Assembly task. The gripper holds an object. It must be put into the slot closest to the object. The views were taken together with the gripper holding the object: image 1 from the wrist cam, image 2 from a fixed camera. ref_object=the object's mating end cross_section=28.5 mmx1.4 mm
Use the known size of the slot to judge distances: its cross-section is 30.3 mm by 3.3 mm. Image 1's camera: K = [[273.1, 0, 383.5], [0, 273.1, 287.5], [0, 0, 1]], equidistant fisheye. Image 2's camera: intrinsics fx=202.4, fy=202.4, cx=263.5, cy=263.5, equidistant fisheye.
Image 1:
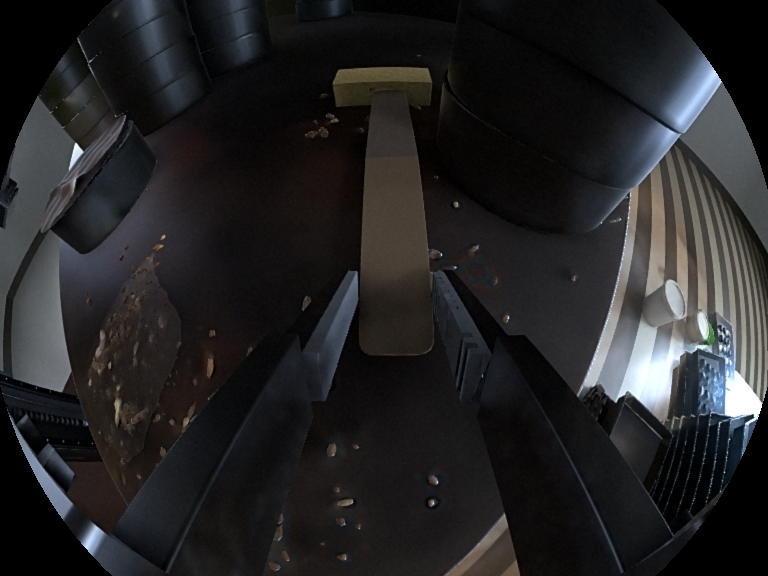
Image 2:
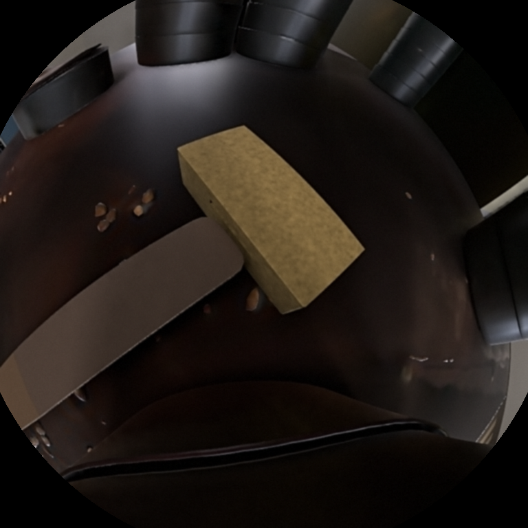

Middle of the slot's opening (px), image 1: (385, 89)
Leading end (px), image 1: (389, 90)
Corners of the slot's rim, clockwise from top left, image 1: (368, 87), (402, 87), (402, 90), (368, 90)
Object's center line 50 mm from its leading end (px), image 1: (389, 112)
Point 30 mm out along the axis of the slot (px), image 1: (385, 103)
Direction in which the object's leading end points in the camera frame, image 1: [0.00, -0.88, 0.48]
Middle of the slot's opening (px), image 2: (229, 226)
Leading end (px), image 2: (229, 236)
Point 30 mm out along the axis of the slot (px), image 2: (164, 267)
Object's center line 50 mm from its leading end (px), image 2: (118, 308)
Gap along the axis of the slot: 2.4 mm
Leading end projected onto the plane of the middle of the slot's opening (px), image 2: (234, 233)
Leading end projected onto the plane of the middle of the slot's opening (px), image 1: (389, 89)

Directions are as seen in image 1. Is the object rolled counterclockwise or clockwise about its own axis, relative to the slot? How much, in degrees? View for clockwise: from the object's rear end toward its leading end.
Counterclockwise, 2 degrees

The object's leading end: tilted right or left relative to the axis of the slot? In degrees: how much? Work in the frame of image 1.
Left, 1 degree

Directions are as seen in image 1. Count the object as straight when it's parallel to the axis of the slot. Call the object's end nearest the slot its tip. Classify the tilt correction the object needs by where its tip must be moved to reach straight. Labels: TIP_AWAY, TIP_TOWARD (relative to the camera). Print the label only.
TIP_TOWARD

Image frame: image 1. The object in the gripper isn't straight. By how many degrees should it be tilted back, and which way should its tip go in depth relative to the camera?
5°, tip toward the camera
